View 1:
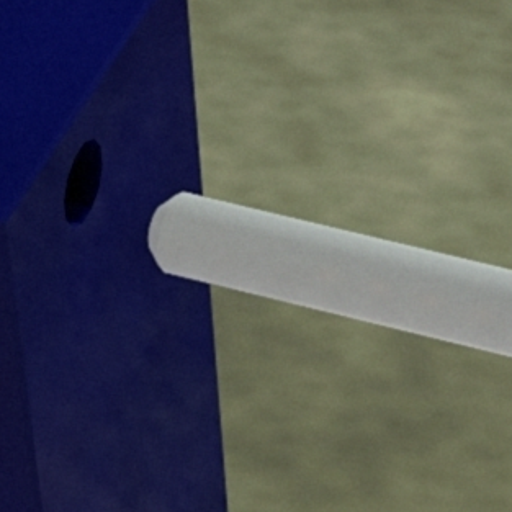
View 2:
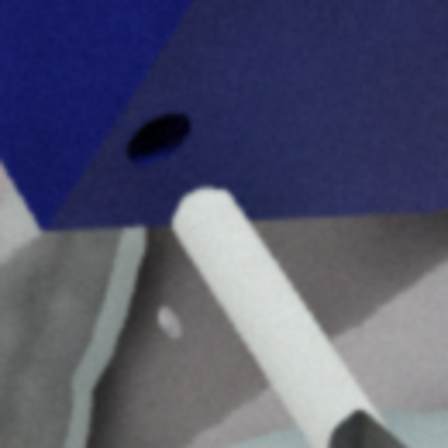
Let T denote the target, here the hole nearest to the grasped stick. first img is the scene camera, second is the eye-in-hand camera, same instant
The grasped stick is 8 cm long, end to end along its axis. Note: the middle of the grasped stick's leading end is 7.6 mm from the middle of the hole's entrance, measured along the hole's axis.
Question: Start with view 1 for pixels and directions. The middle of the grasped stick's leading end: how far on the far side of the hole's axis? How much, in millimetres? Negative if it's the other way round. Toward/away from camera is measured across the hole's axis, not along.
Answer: -0.2
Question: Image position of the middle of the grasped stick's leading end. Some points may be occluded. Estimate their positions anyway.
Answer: x=157, y=228
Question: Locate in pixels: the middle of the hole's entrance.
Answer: x=83, y=183
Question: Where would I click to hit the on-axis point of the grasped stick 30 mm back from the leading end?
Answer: x=487, y=307
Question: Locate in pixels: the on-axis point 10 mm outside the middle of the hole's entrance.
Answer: x=190, y=209
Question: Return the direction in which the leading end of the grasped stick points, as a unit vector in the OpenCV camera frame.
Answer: [-0.94, -0.24, 0.26]
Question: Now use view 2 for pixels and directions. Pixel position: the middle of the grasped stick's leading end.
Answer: x=195, y=201
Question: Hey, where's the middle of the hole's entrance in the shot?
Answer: x=158, y=139
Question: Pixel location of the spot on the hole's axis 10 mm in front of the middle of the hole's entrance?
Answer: x=204, y=207
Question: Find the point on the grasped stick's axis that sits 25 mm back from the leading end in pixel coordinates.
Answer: x=316, y=387
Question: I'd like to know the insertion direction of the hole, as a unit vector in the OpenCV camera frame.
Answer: [-0.52, -0.71, 0.47]
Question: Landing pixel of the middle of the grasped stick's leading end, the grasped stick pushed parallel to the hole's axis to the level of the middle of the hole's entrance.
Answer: x=160, y=150
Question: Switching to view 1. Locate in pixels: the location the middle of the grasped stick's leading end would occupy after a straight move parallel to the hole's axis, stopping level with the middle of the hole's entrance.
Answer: x=76, y=208
